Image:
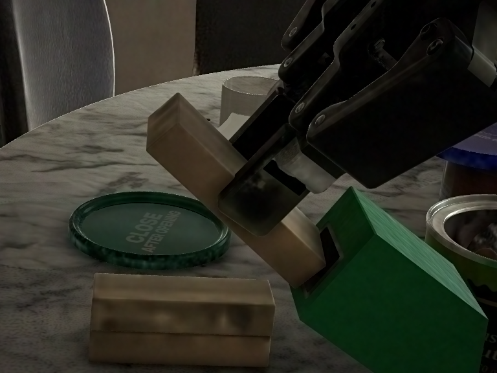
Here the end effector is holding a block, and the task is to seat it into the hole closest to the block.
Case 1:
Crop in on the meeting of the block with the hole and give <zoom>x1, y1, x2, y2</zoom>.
<zoom>100, 70, 380, 350</zoom>
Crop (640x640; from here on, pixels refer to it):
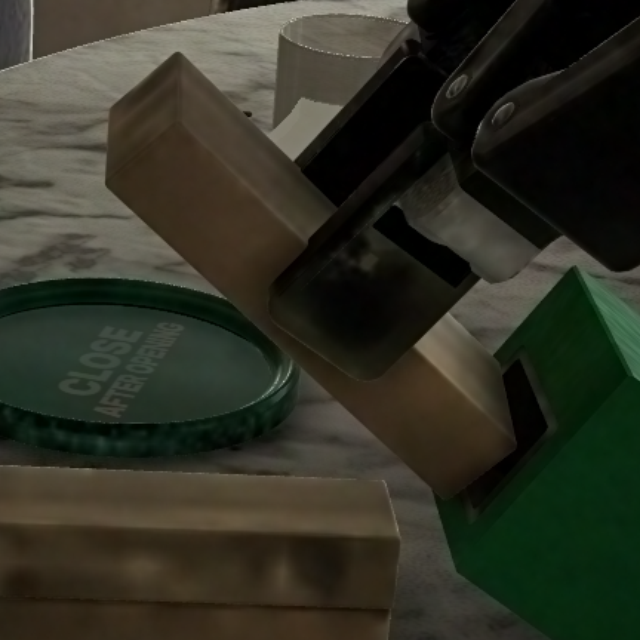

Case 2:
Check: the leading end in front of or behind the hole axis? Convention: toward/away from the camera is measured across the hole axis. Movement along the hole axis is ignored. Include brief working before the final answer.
Leading end at [474, 431], hole at [497, 431]
Gap along the axis ≈ 1.9 mm
Pushed straight in, it lands at [483, 438]
Its miss has a component of 6.9 px away from the viewer
Scale that way ≈ 2.44 px/mm
Offset = 6.9 / 2.44 = 2.8 mm
So: Behind

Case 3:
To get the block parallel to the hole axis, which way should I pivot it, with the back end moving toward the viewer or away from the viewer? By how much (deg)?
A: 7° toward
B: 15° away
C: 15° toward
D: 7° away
D

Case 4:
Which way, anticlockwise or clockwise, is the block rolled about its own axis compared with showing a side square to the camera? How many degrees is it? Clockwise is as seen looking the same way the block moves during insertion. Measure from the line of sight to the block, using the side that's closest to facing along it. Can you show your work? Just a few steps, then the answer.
Across its leading end, its midline runs from [438, 458] to [510, 404]
Square to the camera, that would run from [442, 465] to [506, 397]
So it's rolled about 19° clockwise
So: 19° clockwise

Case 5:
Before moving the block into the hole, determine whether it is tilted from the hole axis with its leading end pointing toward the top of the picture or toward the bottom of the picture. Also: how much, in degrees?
6° down

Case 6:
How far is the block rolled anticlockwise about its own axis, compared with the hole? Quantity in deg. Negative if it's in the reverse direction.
-8

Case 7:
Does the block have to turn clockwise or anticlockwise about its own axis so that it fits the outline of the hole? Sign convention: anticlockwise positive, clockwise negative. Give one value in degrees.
8

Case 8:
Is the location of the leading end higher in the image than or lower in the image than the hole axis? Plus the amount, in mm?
2.1 mm lower

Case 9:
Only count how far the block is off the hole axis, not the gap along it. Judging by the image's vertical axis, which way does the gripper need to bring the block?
Up
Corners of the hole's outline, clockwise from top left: [518, 356], [548, 428], [473, 511], [449, 435]
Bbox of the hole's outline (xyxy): [449, 356, 548, 511]
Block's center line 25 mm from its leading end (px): [369, 332]
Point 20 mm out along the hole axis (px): [399, 359]
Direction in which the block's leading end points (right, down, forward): [0.66, 0.63, 0.40]
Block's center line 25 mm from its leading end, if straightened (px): [352, 342]
